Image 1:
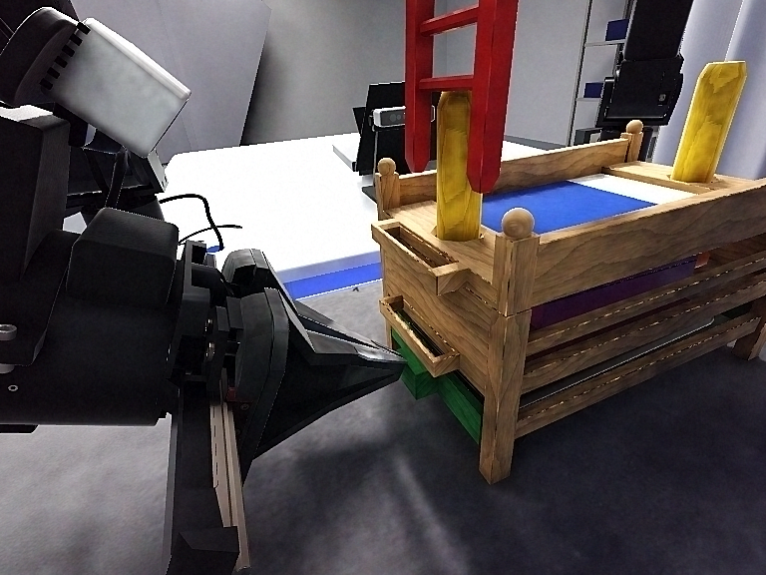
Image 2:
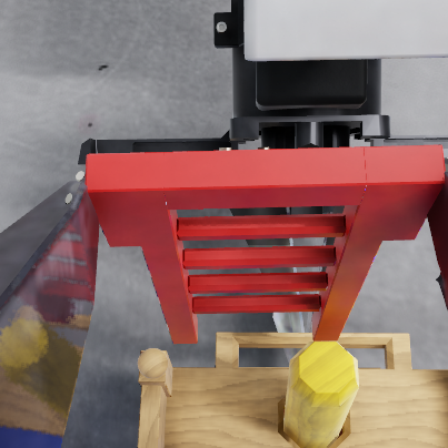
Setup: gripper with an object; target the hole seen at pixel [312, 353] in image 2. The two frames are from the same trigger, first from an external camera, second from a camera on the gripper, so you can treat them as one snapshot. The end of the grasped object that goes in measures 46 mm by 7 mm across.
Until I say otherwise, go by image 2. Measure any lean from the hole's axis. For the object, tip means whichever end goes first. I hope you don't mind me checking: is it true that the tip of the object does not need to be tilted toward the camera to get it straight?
No
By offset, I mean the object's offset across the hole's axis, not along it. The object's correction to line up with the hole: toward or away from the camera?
Away
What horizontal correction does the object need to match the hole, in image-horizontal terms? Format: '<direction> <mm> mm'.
right 17.7 mm
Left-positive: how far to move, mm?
-17.7 mm
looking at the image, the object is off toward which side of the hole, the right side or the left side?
the left side
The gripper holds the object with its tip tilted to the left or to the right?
The tip is tilted to the left.
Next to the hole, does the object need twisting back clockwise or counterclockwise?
clockwise
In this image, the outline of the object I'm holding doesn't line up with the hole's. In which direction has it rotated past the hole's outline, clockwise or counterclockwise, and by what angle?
Counterclockwise, 2°.
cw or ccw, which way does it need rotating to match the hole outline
cw
